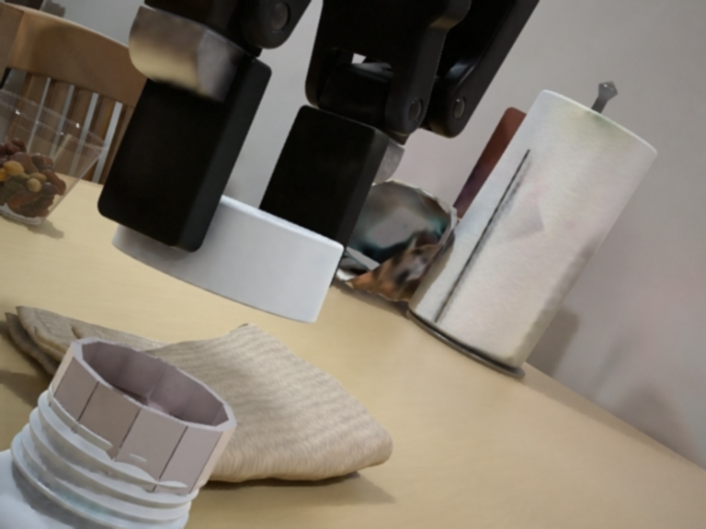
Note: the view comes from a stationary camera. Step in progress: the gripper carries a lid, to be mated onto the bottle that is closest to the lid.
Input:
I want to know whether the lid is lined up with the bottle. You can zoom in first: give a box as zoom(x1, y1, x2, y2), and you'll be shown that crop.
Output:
zoom(0, 100, 410, 510)
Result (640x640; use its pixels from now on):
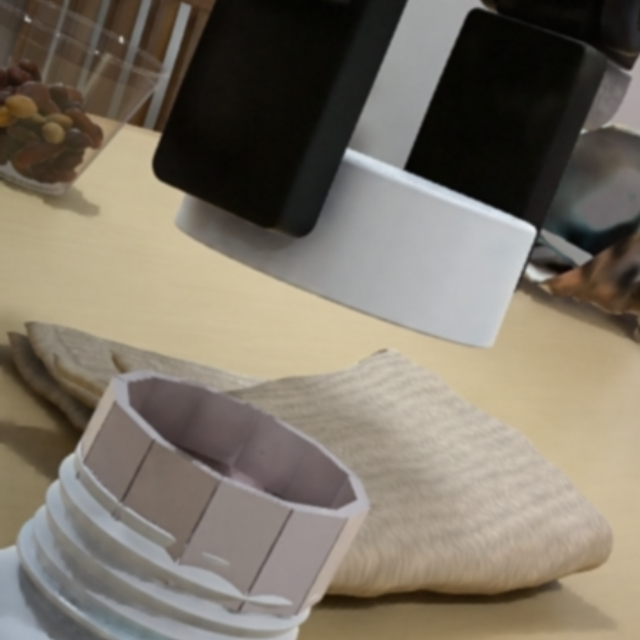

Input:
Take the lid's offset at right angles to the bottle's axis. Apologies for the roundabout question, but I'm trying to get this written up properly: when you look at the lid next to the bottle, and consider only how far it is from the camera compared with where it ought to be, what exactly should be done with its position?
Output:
Move it farther from the camera

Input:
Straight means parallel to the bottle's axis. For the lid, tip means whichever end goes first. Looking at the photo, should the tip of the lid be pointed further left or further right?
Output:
It should be pointed further left.

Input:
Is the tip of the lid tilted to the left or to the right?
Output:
The tip is tilted to the right.

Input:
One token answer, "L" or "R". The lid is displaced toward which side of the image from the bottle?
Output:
R

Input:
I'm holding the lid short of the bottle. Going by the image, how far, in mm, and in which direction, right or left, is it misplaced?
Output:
1.1 mm, right

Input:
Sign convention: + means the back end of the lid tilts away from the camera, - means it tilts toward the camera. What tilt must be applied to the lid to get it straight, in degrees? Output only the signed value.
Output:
-5

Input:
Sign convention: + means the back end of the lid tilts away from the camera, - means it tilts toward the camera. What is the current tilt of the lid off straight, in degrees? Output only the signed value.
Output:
+5

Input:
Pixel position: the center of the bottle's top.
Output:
(243, 440)

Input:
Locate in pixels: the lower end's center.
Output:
(334, 285)

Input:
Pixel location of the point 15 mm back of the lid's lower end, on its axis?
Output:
(377, 178)

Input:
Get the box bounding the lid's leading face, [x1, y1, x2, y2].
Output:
[172, 221, 491, 349]

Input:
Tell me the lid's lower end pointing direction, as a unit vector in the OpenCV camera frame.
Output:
[-0.37, 0.93, 0.03]

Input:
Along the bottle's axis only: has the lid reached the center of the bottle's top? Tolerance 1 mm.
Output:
no

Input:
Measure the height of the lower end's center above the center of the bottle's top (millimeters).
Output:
25.2 mm

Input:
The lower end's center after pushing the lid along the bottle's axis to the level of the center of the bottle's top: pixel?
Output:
(247, 450)

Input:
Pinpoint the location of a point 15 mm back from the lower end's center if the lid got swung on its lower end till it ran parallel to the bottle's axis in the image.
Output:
(387, 184)

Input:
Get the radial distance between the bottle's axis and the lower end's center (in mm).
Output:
3.7 mm

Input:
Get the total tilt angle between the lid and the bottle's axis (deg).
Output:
8 deg
